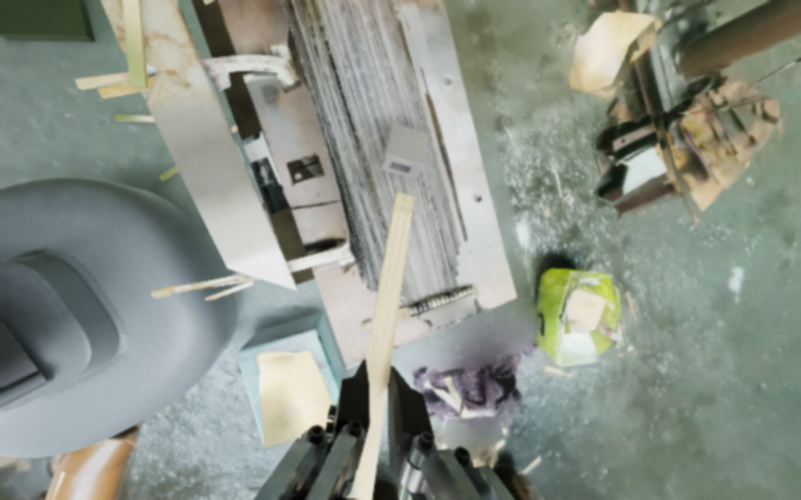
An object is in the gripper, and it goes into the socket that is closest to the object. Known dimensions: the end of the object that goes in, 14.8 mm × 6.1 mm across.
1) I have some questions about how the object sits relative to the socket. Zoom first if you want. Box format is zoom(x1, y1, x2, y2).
zoom(340, 110, 490, 260)
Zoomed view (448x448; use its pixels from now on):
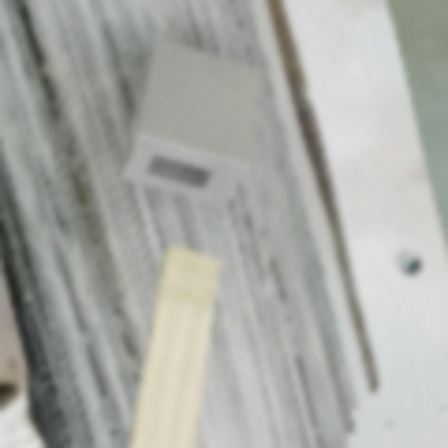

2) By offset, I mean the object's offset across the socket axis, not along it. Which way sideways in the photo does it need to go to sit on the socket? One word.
left

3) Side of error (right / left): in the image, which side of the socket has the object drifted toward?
Right

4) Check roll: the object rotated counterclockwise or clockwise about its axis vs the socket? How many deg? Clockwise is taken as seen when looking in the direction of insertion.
Can't tell exactly from this view: probably between 21° clockwise and 9° counterclockwise. A closer look or another angle would help.

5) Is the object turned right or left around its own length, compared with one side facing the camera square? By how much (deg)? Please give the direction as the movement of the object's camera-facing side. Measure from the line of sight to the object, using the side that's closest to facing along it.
Unclear from this view: probably between 7° left and 23° right. A closer look or another angle would help.

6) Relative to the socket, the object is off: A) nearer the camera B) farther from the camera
A

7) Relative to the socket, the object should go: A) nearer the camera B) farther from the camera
B

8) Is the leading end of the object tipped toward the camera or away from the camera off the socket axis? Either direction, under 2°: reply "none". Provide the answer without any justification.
Away

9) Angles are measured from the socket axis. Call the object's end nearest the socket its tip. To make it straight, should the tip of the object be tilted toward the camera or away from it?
The tip should be tilted 12° toward the camera.

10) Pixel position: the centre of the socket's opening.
(178, 172)

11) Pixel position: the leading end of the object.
(190, 258)

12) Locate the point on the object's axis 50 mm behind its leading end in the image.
(164, 415)

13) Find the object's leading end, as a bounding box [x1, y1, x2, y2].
[161, 244, 219, 272]

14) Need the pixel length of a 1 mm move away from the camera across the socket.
2.0

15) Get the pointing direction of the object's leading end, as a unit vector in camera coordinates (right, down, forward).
[0.13, -0.85, 0.51]

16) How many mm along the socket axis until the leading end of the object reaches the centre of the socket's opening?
35.5 mm

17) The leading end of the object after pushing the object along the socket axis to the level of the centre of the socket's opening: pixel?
(208, 148)
